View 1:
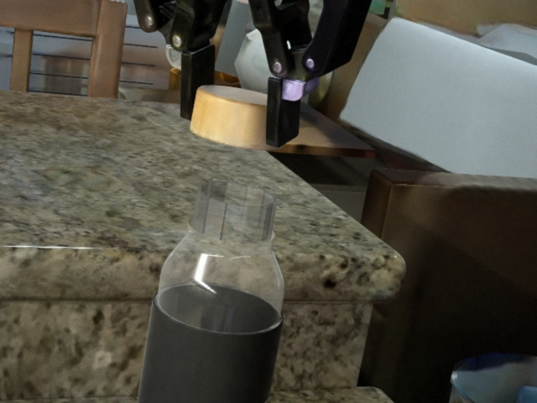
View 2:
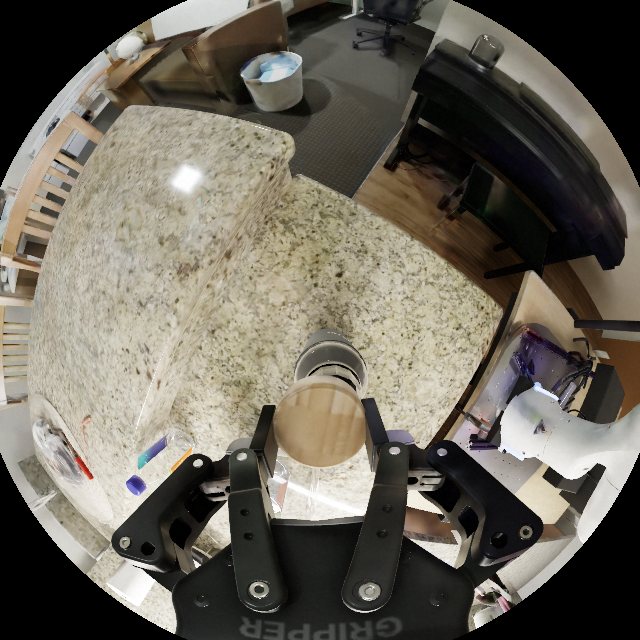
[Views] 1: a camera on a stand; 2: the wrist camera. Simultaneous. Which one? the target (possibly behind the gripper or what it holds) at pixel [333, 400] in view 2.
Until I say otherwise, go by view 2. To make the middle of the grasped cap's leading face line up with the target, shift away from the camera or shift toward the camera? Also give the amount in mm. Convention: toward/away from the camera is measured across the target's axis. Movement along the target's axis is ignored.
away, 2.5 mm
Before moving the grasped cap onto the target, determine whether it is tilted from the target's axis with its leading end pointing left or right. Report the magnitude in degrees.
0 deg
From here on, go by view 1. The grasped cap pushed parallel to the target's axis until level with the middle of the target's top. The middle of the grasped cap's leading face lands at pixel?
(227, 188)
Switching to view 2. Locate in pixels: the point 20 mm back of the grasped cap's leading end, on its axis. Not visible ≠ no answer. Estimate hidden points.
(320, 428)
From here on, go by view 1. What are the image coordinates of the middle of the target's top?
(237, 193)
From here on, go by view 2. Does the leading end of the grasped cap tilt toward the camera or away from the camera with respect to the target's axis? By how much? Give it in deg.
away, 3 deg
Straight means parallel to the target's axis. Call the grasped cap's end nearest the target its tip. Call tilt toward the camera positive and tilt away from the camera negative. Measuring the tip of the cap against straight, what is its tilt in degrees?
-3°
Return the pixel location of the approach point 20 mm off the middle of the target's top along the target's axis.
(334, 412)
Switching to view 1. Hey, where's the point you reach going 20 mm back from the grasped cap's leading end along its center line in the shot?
(243, 101)
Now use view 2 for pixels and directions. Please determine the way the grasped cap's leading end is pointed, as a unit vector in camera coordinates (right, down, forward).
[0.02, 0.02, 1.00]
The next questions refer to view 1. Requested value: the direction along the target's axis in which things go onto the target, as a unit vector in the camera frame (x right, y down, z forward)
[-0.17, 0.95, 0.28]
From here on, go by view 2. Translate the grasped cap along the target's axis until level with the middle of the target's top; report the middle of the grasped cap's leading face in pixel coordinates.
(321, 398)
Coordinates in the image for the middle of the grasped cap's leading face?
(321, 414)
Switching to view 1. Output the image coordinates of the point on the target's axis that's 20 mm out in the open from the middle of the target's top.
(243, 157)
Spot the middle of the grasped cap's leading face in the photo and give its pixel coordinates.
(236, 138)
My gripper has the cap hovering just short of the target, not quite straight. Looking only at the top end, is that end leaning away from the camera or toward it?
Away from the camera.
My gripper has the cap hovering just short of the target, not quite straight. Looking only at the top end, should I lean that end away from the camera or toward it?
Toward the camera.
